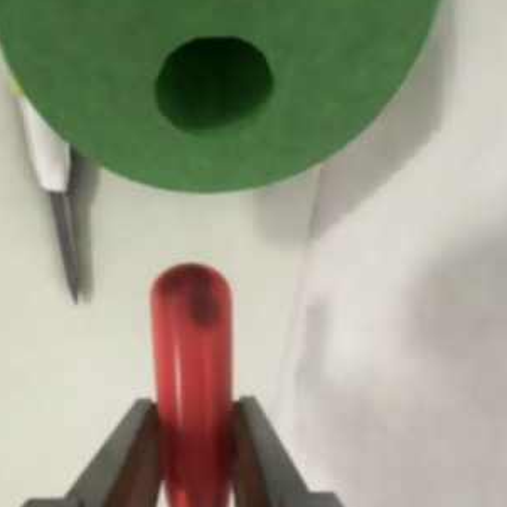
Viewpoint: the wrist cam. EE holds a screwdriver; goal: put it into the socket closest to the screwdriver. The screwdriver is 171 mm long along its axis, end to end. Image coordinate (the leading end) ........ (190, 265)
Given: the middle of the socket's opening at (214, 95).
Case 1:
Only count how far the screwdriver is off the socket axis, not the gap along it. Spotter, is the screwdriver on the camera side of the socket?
No
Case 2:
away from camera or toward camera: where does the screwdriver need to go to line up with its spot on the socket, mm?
toward camera, 4.8 mm
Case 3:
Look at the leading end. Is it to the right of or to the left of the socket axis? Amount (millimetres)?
left, 5.7 mm
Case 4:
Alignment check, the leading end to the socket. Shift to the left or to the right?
right
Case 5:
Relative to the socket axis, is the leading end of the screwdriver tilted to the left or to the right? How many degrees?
right, 1°
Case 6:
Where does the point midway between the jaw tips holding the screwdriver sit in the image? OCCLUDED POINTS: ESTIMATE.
(197, 428)
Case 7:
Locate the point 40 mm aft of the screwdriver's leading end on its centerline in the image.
(196, 448)
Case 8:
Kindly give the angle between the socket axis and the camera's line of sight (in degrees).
56°
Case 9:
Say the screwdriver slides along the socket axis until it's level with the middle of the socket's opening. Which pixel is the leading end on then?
(184, 117)
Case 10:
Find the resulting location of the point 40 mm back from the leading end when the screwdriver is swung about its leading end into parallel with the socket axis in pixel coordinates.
(198, 448)
